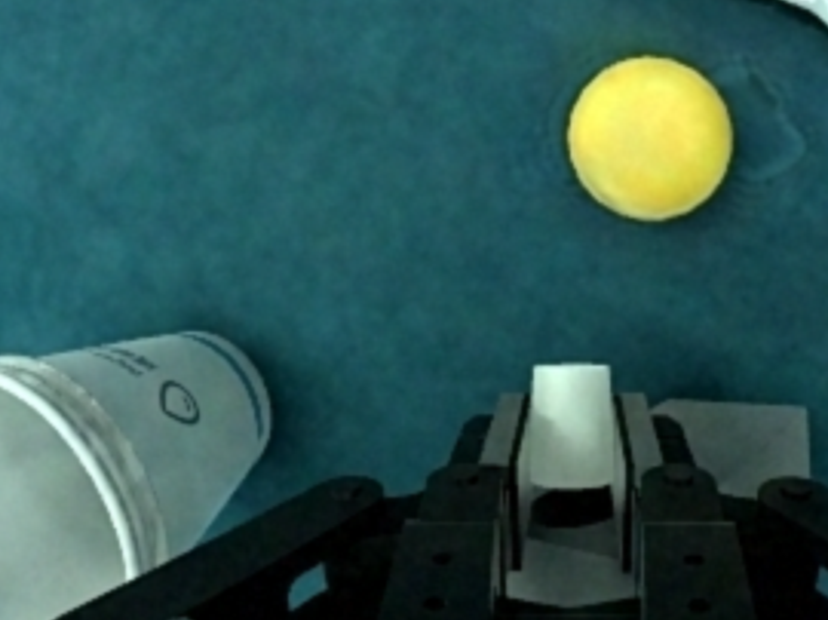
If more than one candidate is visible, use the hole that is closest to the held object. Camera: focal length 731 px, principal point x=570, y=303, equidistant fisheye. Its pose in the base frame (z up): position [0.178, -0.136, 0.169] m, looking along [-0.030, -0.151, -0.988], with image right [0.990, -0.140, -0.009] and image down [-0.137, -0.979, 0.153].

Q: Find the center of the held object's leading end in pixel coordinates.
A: x=572, y=479
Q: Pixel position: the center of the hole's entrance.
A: x=577, y=504
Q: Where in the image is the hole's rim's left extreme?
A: x=526, y=512
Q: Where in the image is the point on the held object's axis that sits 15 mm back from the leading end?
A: x=571, y=410
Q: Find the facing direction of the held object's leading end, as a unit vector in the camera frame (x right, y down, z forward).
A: [0.01, 1.00, -0.03]
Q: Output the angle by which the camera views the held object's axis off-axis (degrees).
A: 78
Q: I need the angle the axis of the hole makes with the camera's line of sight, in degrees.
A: 66
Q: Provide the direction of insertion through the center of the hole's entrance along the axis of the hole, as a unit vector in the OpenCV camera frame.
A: [0.14, 0.98, 0.15]
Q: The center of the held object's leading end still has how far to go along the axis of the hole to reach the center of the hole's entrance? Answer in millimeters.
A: 6.0 mm
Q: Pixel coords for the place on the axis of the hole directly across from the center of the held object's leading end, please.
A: x=573, y=479
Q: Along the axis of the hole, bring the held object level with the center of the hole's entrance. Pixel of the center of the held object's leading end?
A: x=576, y=504
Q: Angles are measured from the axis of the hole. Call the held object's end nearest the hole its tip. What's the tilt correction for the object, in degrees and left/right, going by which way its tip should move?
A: 8° right
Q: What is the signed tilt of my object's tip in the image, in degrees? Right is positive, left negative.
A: -8°
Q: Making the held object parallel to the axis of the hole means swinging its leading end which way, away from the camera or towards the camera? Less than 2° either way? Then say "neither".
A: away
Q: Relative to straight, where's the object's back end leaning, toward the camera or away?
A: It's leaning away from the camera.
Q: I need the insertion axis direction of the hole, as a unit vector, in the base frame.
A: [0.00, -1.00, 0.00]
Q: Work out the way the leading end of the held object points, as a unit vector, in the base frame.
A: [-0.13, -0.97, 0.18]
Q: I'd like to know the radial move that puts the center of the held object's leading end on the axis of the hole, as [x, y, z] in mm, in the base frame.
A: [0.3, 0.0, -0.1]
